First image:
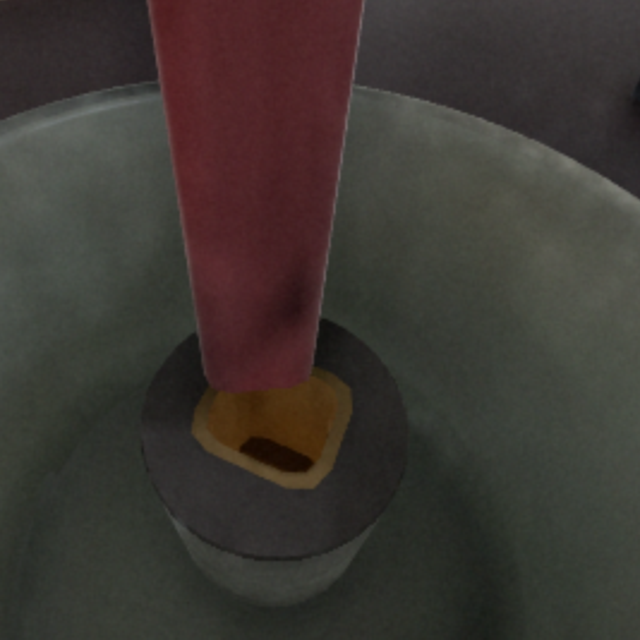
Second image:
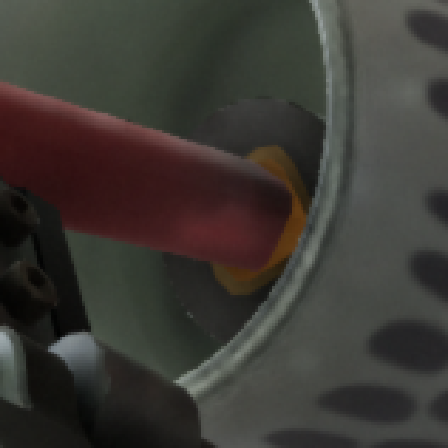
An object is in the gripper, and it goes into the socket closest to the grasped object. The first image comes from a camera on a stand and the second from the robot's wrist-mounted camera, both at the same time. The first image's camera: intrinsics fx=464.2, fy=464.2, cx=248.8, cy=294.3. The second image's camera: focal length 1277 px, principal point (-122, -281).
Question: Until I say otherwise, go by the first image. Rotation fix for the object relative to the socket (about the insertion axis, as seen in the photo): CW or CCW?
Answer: CW
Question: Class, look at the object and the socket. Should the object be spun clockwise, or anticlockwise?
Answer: clockwise
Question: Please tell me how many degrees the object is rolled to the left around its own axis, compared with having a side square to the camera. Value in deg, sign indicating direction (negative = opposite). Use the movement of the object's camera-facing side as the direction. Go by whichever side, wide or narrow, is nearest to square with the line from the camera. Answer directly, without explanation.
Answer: -6
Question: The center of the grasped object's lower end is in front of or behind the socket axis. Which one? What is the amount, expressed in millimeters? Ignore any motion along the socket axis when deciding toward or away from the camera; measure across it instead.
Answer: 5.1 mm behind
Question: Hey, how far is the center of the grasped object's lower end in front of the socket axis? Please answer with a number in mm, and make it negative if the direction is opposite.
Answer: -5.1
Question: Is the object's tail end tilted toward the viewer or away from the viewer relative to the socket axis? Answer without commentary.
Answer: away
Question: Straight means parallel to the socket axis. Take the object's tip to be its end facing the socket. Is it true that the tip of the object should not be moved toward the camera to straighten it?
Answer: Yes
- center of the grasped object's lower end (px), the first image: (256, 350)
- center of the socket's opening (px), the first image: (273, 410)
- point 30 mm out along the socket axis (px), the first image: (276, 290)
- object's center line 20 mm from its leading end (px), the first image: (255, 252)
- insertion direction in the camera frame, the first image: [0.03, 0.65, 0.76]
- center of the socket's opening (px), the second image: (254, 219)
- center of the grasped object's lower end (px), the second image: (247, 214)
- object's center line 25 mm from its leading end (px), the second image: (160, 190)
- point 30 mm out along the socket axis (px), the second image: (147, 184)
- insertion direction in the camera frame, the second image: [0.75, 0.40, 0.52]
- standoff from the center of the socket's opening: 9.9 mm
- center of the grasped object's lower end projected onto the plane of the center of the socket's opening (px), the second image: (281, 225)
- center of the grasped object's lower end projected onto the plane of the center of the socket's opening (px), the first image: (257, 382)
